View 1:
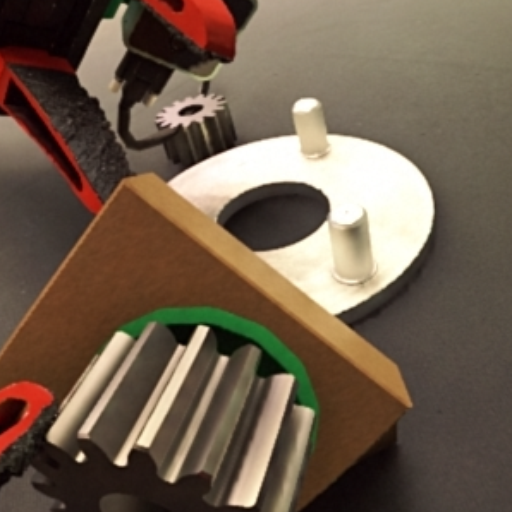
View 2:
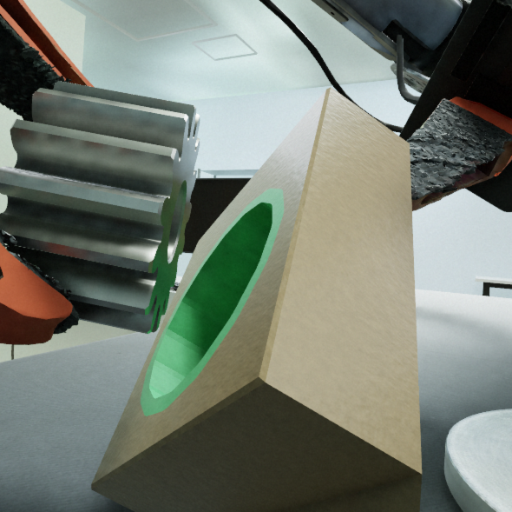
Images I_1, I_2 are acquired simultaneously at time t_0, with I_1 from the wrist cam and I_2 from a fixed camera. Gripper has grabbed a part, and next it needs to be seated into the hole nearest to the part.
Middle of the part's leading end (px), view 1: [200, 409]
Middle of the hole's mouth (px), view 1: [196, 420]
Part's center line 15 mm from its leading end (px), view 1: [170, 473]
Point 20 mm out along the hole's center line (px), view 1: [174, 470]
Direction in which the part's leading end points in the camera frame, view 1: [0.37, -0.45, 0.82]
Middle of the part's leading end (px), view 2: [177, 221]
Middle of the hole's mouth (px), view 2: [207, 294]
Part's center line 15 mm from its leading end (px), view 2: [100, 206]
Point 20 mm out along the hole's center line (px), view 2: [121, 242]
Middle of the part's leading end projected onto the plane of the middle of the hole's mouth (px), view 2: [236, 258]
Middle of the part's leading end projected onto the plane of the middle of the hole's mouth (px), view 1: [212, 380]
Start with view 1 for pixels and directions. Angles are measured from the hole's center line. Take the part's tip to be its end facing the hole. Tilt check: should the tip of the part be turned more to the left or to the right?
left
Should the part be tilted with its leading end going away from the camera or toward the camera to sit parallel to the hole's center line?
Away
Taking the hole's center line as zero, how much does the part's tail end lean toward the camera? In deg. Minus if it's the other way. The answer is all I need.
-24
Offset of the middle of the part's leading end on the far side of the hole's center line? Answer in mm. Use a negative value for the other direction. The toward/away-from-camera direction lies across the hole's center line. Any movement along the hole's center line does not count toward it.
-10.1
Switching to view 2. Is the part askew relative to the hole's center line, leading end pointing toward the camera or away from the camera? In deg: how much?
Toward, 14 degrees
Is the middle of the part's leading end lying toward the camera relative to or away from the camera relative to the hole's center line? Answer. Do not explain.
Toward
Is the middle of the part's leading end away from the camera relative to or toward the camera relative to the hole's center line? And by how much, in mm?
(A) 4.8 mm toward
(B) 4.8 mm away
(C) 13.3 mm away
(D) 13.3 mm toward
A
